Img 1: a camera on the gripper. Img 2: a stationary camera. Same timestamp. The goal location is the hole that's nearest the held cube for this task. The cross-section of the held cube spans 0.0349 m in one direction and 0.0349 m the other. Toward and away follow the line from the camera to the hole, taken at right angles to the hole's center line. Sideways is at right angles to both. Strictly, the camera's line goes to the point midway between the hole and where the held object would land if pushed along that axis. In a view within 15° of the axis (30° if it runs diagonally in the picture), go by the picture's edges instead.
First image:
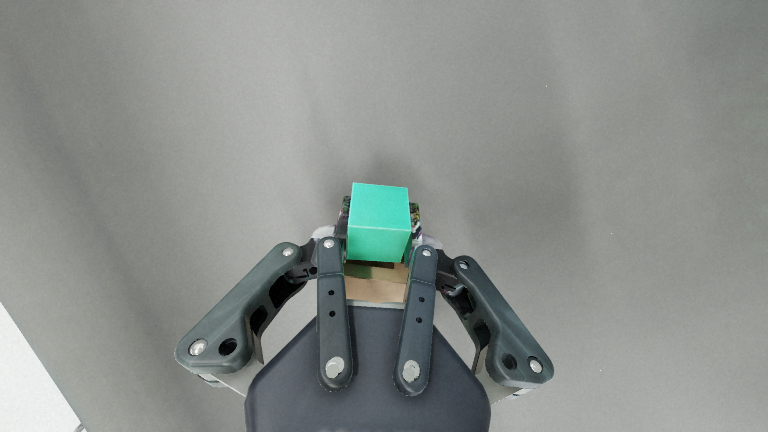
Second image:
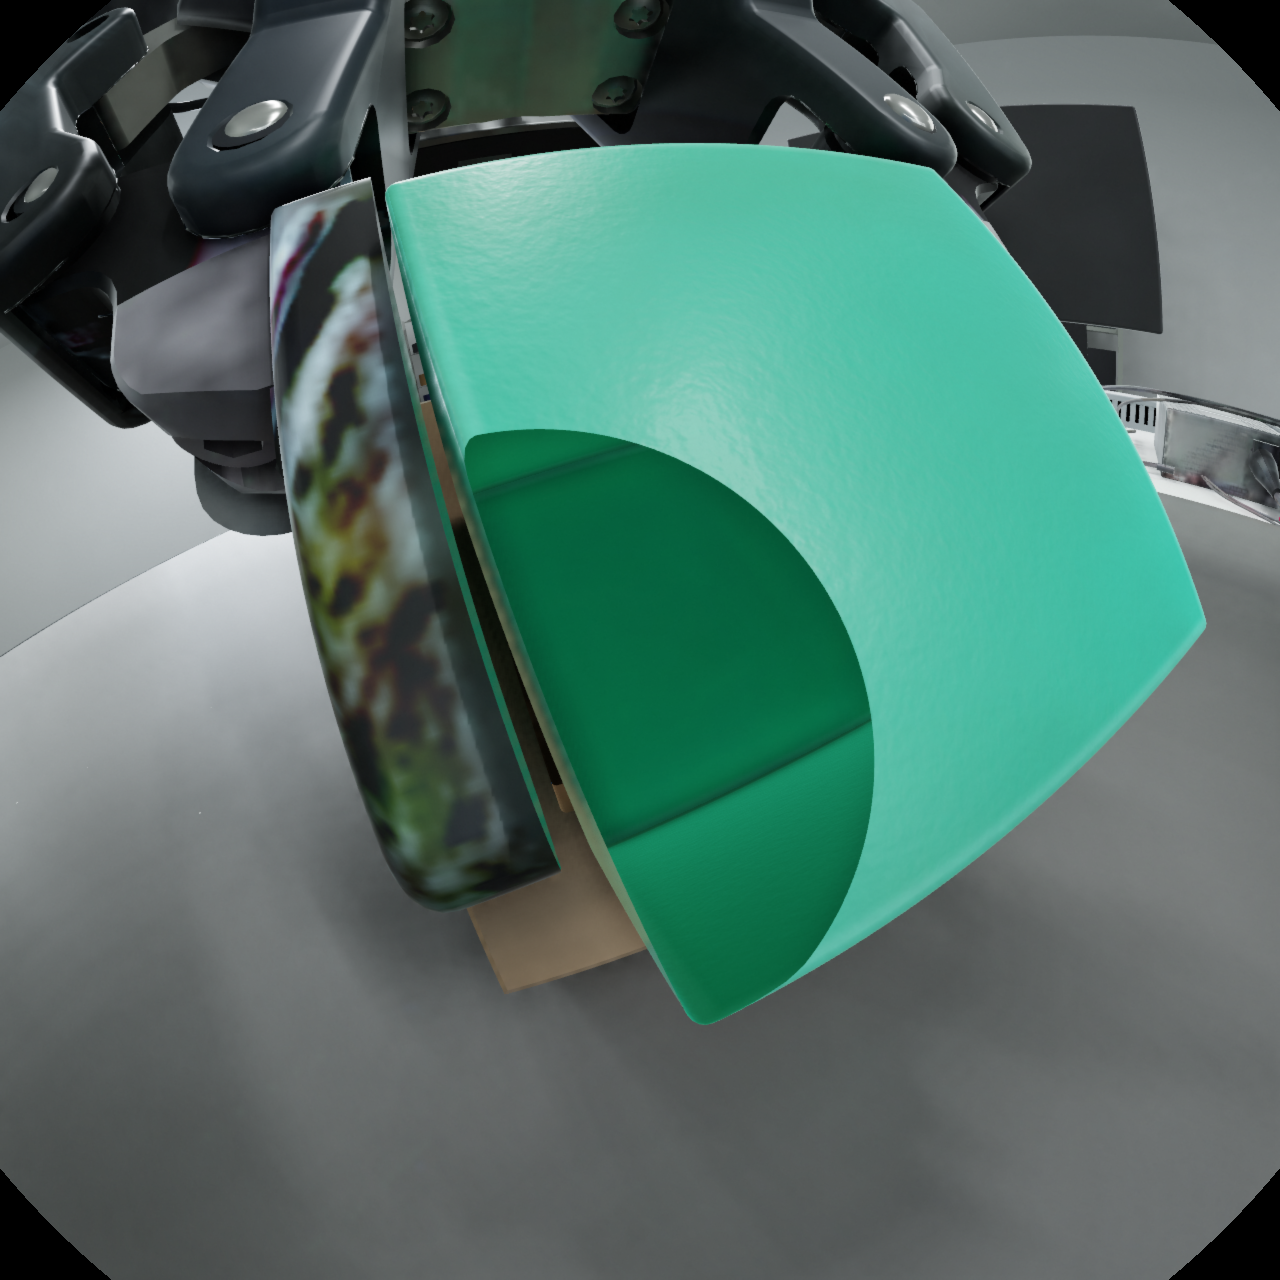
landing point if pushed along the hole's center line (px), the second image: (682, 609)
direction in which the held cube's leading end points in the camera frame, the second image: [-0.17, 0.21, 0.96]
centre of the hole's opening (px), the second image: (677, 588)
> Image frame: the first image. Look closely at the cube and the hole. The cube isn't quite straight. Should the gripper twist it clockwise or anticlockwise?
clockwise
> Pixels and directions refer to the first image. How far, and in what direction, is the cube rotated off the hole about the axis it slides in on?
3.9 degrees counterclockwise
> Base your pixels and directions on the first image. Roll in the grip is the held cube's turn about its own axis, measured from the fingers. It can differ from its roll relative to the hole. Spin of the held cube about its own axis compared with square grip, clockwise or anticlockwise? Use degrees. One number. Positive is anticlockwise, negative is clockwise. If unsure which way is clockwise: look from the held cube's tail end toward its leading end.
1.7
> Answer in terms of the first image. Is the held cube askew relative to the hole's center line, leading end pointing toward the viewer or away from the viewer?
away
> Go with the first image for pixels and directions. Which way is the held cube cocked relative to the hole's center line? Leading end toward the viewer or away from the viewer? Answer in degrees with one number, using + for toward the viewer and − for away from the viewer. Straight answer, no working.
-6.7
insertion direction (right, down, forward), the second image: [-0.20, 0.09, 0.97]
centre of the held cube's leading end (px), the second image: (694, 602)
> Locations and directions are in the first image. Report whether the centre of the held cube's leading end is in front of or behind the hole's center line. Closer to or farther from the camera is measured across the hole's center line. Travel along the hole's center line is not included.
behind
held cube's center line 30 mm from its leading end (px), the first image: (379, 210)
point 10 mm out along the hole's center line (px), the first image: (374, 235)
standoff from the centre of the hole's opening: 4 mm
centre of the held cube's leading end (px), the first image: (374, 239)
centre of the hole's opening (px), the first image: (373, 245)
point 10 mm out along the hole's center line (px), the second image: (708, 567)
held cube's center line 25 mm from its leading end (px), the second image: (810, 481)
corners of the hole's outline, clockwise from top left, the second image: (461, 471), (768, 408), (866, 699), (562, 814)
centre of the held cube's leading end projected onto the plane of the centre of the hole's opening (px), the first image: (373, 243)
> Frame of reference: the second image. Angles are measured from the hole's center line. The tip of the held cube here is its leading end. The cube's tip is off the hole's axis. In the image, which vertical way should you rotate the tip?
Up
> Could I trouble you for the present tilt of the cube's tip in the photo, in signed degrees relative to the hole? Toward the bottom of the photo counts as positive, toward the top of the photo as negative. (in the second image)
+6.5°
